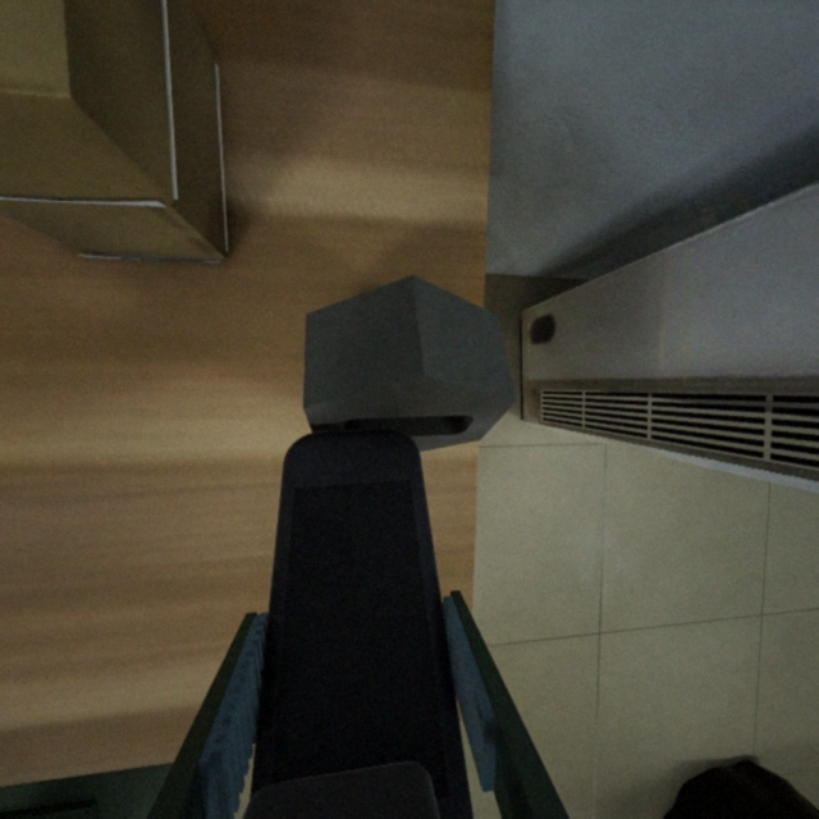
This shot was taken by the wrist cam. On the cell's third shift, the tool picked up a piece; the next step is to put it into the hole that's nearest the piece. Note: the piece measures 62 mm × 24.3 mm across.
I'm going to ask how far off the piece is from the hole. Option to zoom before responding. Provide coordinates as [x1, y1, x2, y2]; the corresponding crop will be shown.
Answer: [80, 340, 540, 800]
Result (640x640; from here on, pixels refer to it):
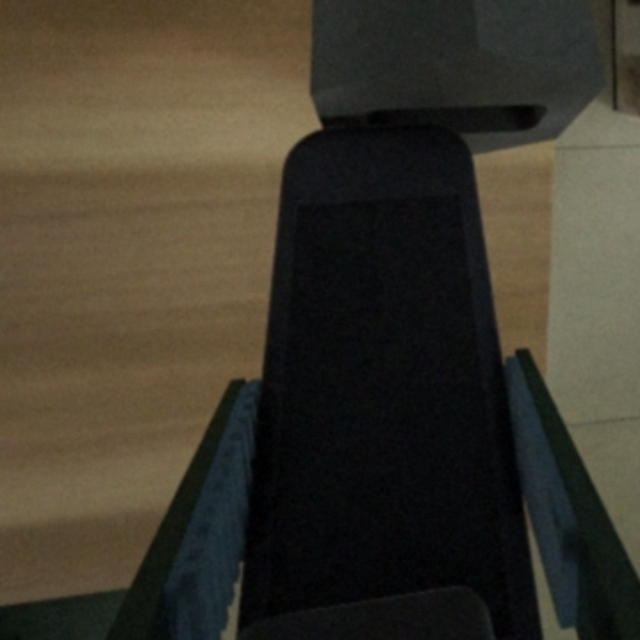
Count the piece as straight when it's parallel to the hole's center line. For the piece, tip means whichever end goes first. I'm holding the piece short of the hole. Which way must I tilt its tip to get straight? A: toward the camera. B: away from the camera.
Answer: A
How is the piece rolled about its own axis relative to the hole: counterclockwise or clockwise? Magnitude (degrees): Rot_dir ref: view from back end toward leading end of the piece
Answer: 1° counterclockwise
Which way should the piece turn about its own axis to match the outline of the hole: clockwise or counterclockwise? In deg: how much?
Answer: 1° clockwise
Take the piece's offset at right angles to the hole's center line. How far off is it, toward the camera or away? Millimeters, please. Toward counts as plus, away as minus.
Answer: +3.9 mm
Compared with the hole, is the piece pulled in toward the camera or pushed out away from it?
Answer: Pulled in
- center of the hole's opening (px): [454, 121]
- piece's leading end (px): [379, 136]
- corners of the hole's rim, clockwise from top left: [361, 110], [553, 103], [532, 130], [364, 137]
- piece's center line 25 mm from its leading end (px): [381, 201]
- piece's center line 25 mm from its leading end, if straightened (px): [381, 207]
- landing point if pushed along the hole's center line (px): [379, 122]
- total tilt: 13°
